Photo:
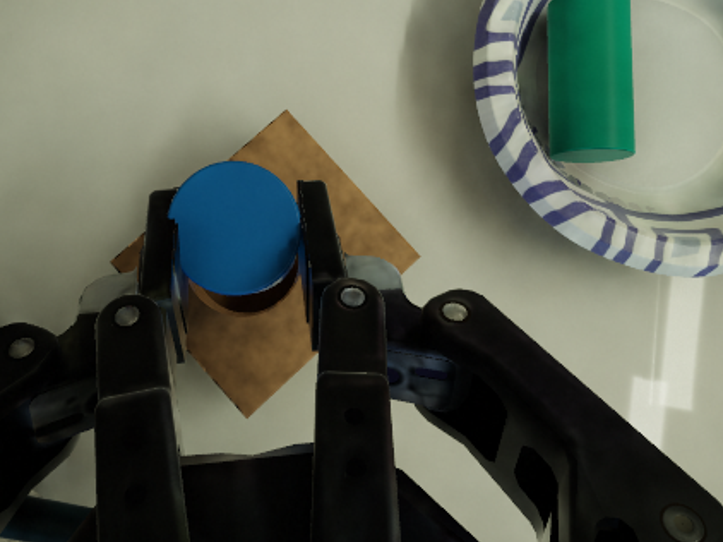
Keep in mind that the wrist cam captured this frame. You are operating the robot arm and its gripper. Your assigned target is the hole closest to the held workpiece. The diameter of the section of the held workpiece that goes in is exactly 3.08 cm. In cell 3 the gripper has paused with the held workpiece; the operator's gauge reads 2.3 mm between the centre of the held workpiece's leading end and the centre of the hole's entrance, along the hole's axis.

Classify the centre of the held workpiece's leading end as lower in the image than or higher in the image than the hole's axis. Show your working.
Bottom at (248, 242), hole at (243, 256)
Gap along the axis ≈ 2.3 mm
Pushed straight in, it lands at (248, 243)
Its miss has a component of 13.1 px up in the image
Scale that way ≈ 3.24 px/mm
Offset = 13.1 / 3.24 = 4.0 mm
=> higher

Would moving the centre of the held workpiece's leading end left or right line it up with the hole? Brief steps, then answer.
Bottom at (248, 242), hole at (243, 256)
Gap along the axis ≈ 2.3 mm
Pushed straight in, it lands at (248, 243)
Its miss has a component of 5.3 px right
Scale that way ≈ 3.24 px/mm
Offset = 5.3 / 3.24 = 1.6 mm
=> left

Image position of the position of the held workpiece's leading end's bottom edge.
(247, 293)

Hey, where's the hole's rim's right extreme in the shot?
(302, 256)

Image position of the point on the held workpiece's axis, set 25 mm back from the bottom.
(244, 236)

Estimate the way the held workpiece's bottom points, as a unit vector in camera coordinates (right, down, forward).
[-0.05, 0.15, 0.99]

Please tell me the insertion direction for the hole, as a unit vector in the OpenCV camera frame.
[-0.06, 0.14, 0.99]

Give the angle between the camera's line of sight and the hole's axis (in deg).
4

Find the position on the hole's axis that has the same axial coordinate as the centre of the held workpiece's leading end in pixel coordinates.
(242, 256)

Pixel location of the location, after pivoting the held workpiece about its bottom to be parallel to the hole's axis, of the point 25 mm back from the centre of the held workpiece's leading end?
(245, 237)

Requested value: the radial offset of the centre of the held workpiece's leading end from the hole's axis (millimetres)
4.4
